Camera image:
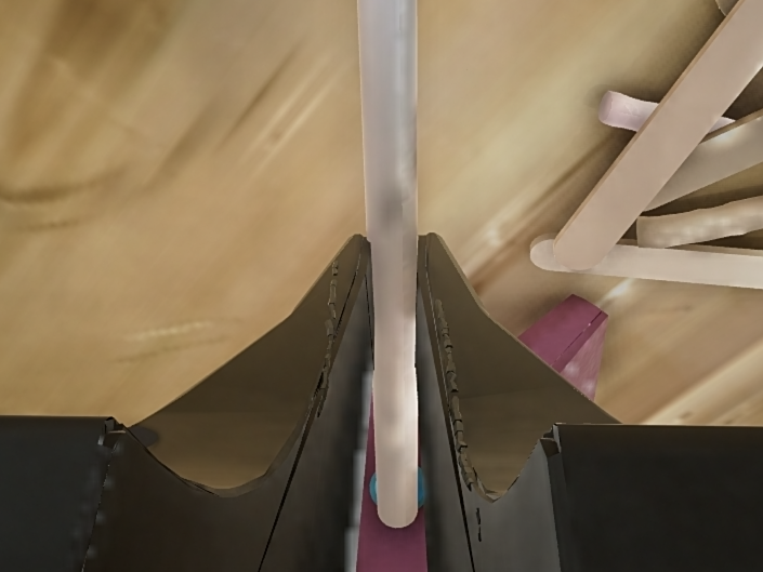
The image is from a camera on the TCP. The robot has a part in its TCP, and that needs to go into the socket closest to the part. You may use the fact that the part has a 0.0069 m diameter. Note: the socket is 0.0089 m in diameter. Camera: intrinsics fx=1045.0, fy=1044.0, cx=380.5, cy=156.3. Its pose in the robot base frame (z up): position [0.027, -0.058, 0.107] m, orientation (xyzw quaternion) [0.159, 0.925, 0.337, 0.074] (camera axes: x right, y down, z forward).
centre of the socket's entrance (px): (399, 486)
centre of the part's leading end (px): (397, 511)
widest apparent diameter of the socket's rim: 50 px
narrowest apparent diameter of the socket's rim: 44 px
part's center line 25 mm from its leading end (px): (395, 418)
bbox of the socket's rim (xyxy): [375, 465, 424, 509]
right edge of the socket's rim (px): (424, 486)
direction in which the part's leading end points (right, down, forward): [0.02, 0.80, 0.60]
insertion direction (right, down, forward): [0.03, 0.76, 0.65]
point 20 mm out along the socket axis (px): (397, 420)
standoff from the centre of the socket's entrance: 2 mm
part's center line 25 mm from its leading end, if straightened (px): (394, 425)
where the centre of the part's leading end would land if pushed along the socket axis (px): (397, 518)
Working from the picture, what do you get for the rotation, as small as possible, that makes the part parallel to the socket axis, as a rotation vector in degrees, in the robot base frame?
[-3, 1, 0]
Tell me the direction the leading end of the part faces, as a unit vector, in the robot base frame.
[0.32, 0.95, 0.05]
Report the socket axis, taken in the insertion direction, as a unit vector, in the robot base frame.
[0.32, 0.95, 0.00]
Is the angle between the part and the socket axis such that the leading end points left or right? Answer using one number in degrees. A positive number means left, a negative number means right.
+0.4
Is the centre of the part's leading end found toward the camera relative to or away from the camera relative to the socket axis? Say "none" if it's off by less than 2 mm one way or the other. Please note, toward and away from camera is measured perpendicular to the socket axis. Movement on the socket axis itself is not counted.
toward
